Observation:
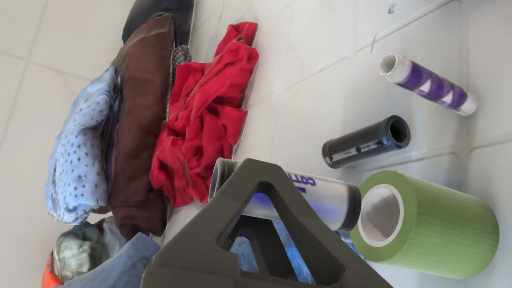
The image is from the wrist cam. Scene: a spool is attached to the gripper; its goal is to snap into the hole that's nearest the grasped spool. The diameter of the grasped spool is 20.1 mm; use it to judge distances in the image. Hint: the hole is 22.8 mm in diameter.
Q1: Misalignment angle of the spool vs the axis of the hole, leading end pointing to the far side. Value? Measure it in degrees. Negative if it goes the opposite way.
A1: -14
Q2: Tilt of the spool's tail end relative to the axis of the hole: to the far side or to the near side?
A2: far side
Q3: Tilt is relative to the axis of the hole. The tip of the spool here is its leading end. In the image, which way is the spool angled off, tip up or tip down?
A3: Tip up
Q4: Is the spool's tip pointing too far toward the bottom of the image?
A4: No
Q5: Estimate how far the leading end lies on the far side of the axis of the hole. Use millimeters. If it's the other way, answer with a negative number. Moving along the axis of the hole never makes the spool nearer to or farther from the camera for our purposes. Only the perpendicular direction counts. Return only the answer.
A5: 0
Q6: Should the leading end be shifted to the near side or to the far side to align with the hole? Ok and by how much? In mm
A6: 0 mm
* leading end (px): x=350, y=207
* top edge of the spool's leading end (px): x=354, y=184
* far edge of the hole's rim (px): x=361, y=210
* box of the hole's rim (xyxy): [360, 188, 399, 242]
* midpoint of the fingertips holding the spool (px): x=254, y=183
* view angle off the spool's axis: 65°
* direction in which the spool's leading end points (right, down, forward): [0.96, 0.20, 0.21]
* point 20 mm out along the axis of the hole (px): x=342, y=205
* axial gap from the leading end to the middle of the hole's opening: 16 mm
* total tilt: 15°
